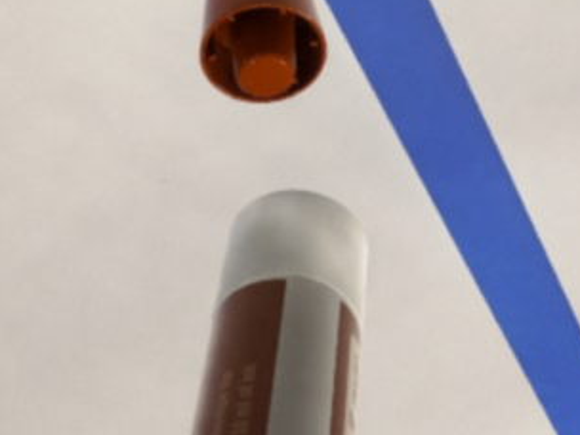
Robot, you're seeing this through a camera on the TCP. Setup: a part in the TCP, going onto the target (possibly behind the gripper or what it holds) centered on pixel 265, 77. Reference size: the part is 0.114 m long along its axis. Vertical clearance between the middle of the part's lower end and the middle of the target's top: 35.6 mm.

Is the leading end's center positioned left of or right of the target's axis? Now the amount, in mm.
right, 2 mm
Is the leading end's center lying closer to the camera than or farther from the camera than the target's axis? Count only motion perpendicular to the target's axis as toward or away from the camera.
closer
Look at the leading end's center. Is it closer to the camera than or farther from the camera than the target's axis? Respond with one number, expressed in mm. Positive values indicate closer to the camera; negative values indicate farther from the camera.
2
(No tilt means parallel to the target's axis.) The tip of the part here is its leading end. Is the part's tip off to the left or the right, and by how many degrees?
The right, 8°
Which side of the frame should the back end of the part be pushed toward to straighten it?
Right
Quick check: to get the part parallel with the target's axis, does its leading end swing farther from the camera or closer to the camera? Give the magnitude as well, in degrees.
closer, 9°
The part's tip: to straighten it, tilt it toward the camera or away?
Toward, by 9°.
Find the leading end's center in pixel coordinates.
[297, 245]
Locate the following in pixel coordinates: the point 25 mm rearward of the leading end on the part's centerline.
[279, 383]
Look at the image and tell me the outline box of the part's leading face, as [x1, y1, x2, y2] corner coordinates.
[228, 188, 367, 298]
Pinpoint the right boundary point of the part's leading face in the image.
[367, 244]
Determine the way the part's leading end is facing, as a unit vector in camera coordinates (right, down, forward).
[0.09, -0.58, 0.81]
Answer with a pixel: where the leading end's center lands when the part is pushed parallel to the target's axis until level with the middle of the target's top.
[279, 65]
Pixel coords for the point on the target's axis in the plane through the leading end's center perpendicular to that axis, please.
[280, 257]
